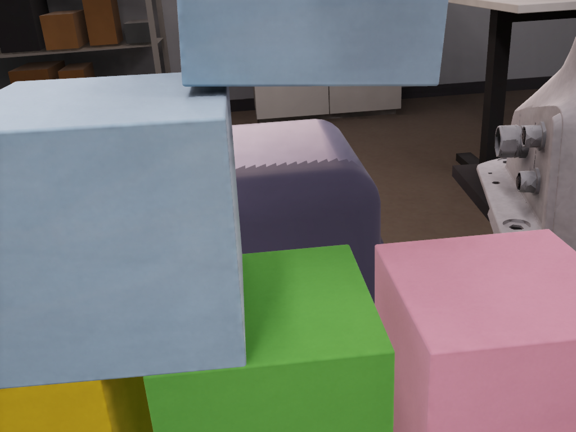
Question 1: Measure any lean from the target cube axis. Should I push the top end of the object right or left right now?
Left

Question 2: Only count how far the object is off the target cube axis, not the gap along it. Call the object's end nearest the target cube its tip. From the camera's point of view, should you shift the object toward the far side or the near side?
The near side

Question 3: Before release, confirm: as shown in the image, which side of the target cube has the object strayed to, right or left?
Right

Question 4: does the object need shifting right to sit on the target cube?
no
